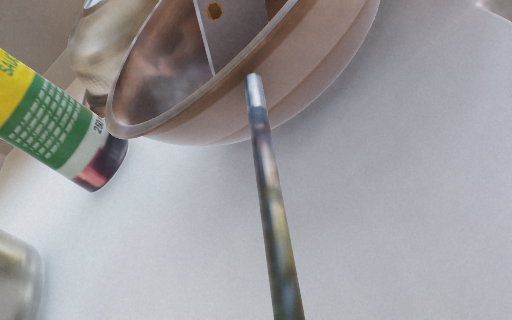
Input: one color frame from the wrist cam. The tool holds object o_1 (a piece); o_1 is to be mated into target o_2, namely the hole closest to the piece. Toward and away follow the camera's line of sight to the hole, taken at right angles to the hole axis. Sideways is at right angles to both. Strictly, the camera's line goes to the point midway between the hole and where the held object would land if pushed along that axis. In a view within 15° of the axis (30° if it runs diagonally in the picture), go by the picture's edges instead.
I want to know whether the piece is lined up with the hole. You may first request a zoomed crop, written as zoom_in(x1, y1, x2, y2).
zoom_in(170, 0, 320, 150)
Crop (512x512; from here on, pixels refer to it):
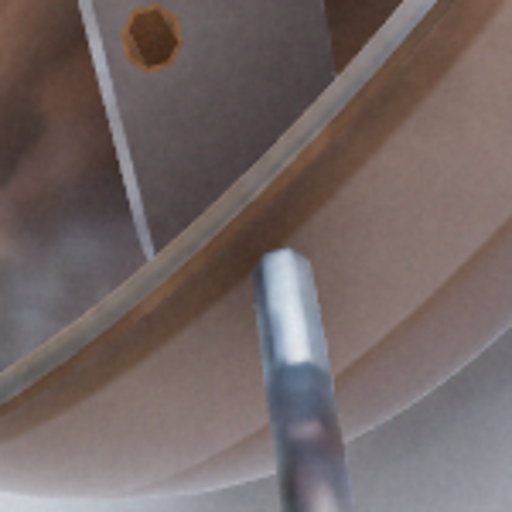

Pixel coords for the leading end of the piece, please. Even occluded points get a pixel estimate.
(282, 278)

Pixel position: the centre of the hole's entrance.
(151, 38)

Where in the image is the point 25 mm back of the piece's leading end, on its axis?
(297, 375)

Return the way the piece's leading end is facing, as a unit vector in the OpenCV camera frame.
[-0.07, -0.55, 0.83]

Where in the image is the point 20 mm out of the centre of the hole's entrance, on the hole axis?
(171, 72)

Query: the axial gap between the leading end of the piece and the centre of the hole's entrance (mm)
95.9

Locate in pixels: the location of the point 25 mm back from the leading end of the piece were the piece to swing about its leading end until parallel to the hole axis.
(332, 367)

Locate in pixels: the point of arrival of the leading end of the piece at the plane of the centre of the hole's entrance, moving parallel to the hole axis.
(160, 58)

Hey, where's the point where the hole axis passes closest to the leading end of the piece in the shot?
(272, 252)

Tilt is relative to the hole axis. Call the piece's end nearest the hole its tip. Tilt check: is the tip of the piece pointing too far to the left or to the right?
right

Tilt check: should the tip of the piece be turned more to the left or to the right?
left

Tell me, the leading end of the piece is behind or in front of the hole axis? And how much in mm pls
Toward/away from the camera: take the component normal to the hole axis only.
3.7 mm behind

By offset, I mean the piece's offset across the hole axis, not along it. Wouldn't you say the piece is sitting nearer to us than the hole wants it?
No
